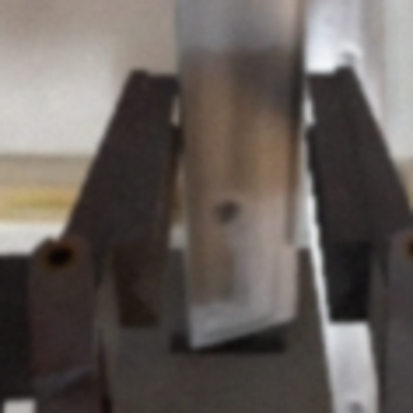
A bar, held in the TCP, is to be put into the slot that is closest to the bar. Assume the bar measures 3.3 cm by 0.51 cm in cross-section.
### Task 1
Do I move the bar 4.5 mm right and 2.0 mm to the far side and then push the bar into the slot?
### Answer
Not yet. That move goes the wrong way. Roll the bar 17.3 degrees clockwise, as seen from its tail end. Shift the bar 4.5 mm left and 2.0 mm to the far side. Then guide it straight in.
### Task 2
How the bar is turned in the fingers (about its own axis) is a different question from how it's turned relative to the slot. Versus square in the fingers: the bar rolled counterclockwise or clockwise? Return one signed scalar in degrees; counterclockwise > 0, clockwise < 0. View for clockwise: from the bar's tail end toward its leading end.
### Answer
18.3
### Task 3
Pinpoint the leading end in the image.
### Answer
[242, 326]
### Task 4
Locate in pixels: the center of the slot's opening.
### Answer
[227, 342]
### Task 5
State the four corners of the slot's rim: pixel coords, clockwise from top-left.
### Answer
[170, 330], [284, 330], [286, 354], [168, 354]
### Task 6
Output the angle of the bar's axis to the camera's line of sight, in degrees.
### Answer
39.2
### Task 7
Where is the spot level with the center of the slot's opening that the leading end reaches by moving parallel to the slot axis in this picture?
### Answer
[241, 348]
